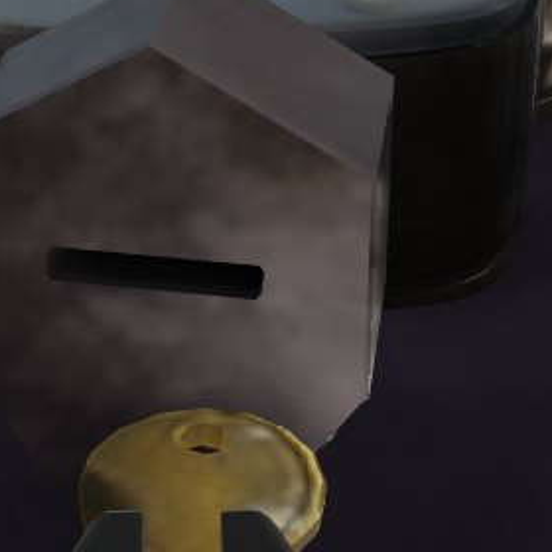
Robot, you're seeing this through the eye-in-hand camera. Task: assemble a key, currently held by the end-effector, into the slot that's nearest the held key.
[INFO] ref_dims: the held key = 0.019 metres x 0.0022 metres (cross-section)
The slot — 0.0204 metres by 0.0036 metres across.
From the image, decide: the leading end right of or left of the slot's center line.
Right

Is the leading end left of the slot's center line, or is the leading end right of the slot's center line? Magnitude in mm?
8 mm right

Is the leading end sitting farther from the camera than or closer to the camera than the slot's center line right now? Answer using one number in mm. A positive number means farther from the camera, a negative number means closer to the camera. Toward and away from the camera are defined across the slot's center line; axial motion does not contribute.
0

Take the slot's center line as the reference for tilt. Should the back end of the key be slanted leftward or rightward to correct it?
It should be slanted leftward.

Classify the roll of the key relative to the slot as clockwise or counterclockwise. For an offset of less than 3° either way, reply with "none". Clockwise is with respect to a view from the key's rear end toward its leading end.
none
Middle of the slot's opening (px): [153, 273]
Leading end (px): [200, 416]
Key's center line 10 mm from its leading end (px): [198, 497]
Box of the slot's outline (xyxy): [44, 245, 264, 300]
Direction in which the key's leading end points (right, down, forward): [0.05, -0.36, 0.93]
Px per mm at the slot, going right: 10.9
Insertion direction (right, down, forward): [0.21, -0.35, 0.91]
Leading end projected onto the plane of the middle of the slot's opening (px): [234, 303]
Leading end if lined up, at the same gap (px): [110, 381]
